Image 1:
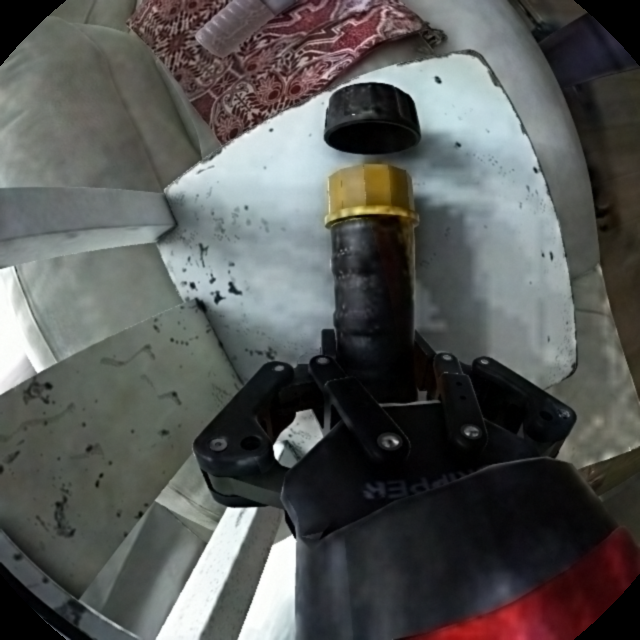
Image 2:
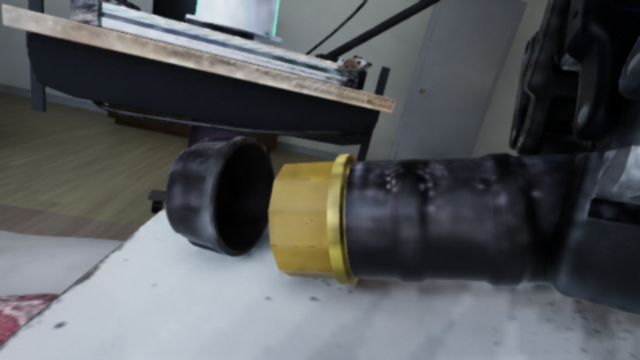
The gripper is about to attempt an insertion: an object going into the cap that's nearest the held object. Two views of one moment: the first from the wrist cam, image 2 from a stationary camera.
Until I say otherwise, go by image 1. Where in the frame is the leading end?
(369, 180)
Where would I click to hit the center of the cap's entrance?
(372, 140)
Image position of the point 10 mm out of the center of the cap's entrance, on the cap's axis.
(373, 156)
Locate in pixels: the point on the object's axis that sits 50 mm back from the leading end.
(374, 270)
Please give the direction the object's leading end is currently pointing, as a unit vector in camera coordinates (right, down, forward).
[-0.04, -0.99, -0.12]
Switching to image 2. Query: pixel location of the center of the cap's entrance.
(248, 196)
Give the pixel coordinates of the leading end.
(292, 218)
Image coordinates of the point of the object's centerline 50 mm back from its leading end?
(419, 218)
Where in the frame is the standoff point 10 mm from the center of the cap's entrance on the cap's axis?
(269, 199)
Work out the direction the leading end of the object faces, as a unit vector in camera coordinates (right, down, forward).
[-0.96, 0.03, 0.29]
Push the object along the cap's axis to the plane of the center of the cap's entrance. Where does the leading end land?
(246, 211)
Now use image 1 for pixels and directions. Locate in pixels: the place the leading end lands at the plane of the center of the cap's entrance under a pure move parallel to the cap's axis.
(367, 144)
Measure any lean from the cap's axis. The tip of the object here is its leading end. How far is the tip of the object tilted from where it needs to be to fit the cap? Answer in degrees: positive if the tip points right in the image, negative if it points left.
-2.5°
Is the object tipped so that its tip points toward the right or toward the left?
Its tip points toward the left.
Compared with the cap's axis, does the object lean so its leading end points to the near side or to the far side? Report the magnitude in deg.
Far side, 7.0°
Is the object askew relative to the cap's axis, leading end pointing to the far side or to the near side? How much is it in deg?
Far side, 7.0°
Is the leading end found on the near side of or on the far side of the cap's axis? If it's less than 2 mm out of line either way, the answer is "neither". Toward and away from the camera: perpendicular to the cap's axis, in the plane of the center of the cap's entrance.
Far side
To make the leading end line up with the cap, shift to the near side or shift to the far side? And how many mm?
Near side, 6 mm
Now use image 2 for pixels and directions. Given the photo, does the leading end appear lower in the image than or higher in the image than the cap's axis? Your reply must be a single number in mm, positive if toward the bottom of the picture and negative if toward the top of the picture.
+6
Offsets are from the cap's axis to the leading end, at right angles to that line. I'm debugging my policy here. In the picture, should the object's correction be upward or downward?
Upward
